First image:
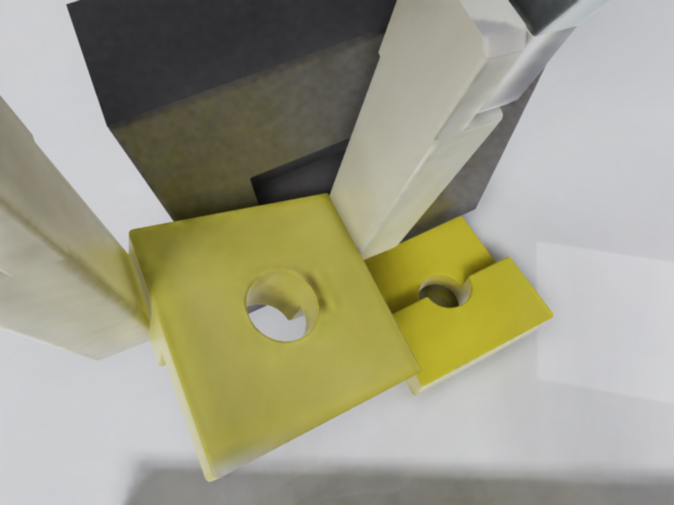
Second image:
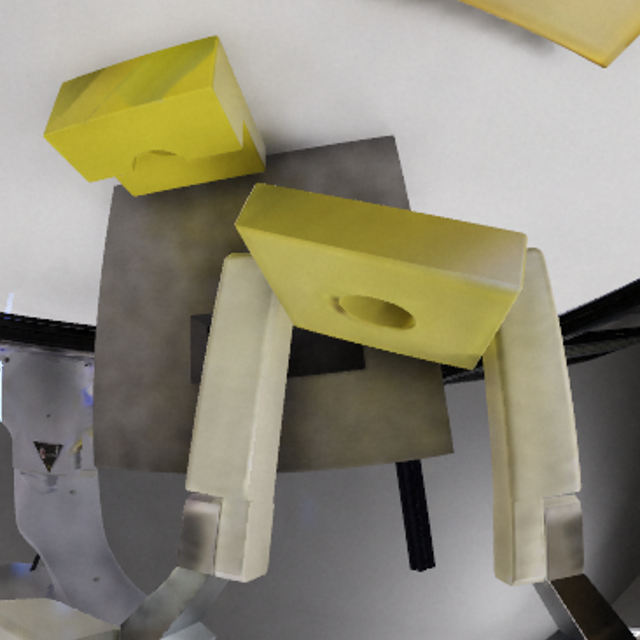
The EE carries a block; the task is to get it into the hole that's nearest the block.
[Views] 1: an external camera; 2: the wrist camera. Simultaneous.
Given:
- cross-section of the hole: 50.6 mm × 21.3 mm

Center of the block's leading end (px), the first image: [232, 230]
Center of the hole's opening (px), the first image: [347, 166]
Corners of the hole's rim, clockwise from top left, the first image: [249, 178], [436, 103], [423, 157], [265, 224]
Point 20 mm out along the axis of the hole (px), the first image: [384, 224]
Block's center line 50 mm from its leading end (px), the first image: [315, 421]
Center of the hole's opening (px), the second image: [271, 342]
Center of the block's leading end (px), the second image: [390, 315]
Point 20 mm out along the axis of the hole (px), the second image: [250, 325]
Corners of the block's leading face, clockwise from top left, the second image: [317, 263], [486, 300], [472, 370], [293, 326]
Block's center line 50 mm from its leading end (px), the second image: [385, 207]
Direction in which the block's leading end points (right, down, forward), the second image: [0.12, 0.55, 0.82]
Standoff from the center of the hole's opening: 0.28 cm
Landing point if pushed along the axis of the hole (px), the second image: [390, 317]
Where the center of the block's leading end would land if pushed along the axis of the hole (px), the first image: [228, 222]
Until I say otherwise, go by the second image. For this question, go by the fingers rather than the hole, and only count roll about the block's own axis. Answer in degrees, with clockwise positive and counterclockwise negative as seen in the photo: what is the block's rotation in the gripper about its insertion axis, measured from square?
+16°
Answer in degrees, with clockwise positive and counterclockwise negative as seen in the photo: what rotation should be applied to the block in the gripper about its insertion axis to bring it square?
-16°
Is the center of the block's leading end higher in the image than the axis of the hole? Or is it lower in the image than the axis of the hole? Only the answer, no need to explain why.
Higher
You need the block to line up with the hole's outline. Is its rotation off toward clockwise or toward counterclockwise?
It's off toward clockwise.
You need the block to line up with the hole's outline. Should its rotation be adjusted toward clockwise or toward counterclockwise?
It should be adjusted toward counterclockwise.
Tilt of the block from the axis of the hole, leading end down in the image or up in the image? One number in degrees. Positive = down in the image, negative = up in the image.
7
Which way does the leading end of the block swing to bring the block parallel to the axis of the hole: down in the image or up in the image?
Up
